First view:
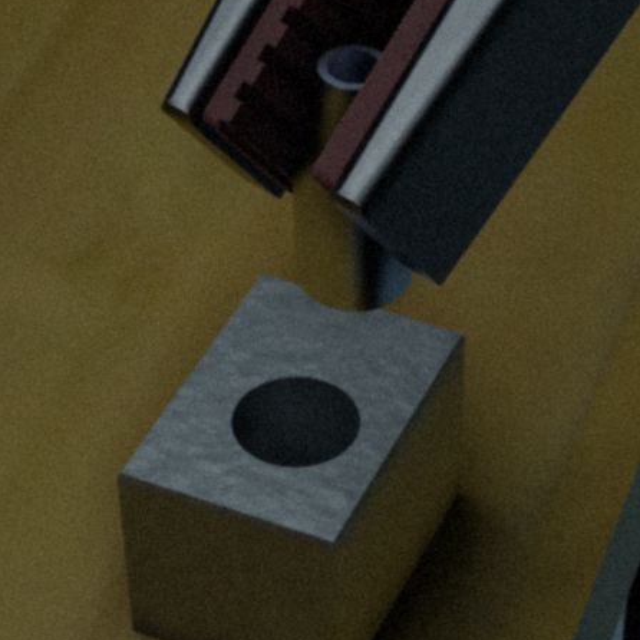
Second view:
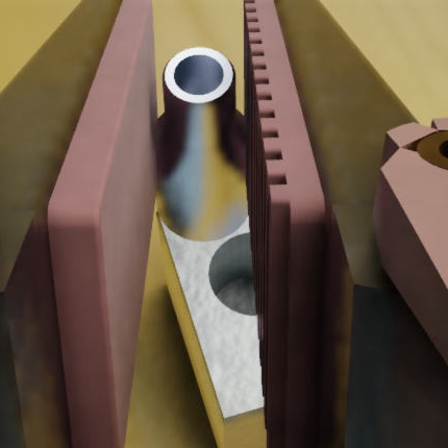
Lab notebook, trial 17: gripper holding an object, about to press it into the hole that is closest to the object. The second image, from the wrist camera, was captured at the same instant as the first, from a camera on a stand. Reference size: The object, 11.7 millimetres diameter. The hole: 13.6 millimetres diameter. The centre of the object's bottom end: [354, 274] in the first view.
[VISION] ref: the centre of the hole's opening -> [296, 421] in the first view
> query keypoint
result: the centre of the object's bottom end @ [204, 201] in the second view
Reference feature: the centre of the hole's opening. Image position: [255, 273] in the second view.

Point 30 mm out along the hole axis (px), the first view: [289, 201]
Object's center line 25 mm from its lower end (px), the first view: [353, 67]
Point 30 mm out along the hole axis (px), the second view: [260, 158]
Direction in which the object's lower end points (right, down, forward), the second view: [0.04, 0.41, 0.91]
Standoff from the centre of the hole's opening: 23.5 mm
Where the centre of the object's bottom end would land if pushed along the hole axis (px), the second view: [208, 284]
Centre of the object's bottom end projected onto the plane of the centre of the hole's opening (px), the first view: [356, 442]
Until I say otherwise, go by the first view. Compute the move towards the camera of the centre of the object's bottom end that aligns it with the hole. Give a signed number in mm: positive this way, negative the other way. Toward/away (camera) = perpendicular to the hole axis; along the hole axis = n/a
-3.3
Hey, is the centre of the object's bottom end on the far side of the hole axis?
No
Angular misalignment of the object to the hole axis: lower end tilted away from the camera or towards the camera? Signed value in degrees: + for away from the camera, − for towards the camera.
-1
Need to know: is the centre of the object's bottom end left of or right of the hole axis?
Right
